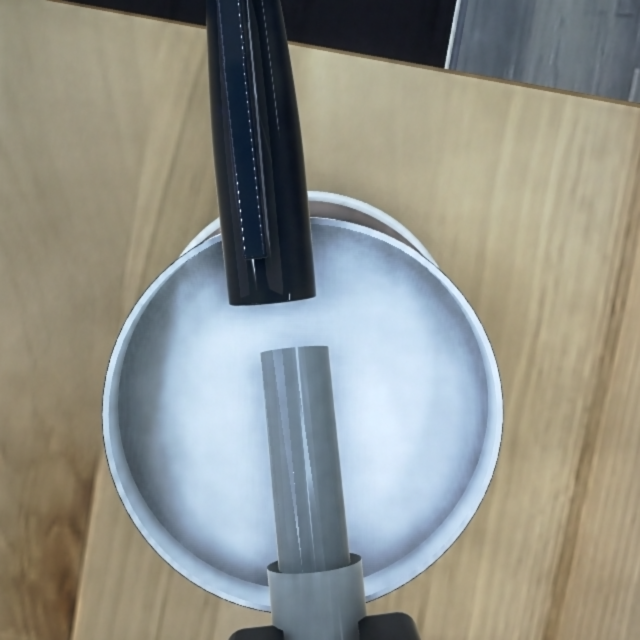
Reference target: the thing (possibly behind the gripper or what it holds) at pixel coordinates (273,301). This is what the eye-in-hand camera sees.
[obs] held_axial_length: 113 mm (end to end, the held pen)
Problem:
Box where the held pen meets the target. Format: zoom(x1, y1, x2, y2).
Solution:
zoom(120, 270, 470, 620)
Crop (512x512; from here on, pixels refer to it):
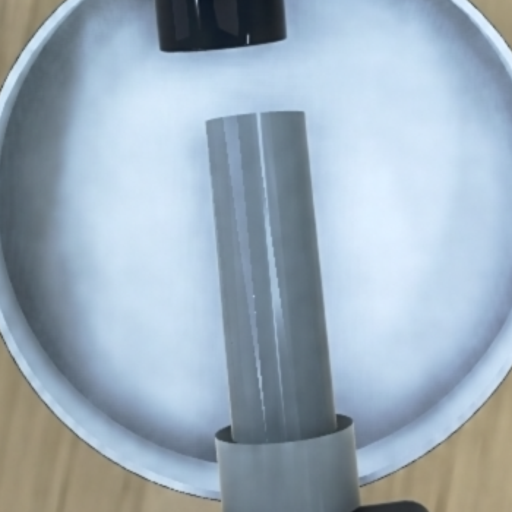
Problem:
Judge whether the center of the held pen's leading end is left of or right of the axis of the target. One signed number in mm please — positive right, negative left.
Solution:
2.2
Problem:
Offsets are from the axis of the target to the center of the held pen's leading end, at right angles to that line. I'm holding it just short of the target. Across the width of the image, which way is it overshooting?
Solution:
To the right.
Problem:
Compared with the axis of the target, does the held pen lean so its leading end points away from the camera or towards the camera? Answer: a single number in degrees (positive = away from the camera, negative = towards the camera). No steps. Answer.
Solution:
11
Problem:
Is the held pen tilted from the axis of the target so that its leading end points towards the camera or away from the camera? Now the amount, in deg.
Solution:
11 degrees away
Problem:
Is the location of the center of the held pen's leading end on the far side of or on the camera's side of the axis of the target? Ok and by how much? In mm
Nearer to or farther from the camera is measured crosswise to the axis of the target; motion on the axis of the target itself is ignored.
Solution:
Unclear from this view: somewhere between 20.0 mm to the camera's side and 7.0 mm to the camera's side. I'd look again from closer, or from another side.
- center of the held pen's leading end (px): (254, 117)
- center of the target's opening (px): (224, 46)
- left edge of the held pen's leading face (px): (204, 122)
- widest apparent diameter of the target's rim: 107 px
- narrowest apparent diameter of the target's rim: 5 px
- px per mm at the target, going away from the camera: 0.5
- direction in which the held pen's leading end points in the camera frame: [-0.10, -0.99, 0.12]
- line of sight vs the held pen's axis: 85 degrees
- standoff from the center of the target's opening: 6.1 mm
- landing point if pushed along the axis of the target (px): (248, 48)
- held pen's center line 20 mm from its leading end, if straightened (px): (276, 337)
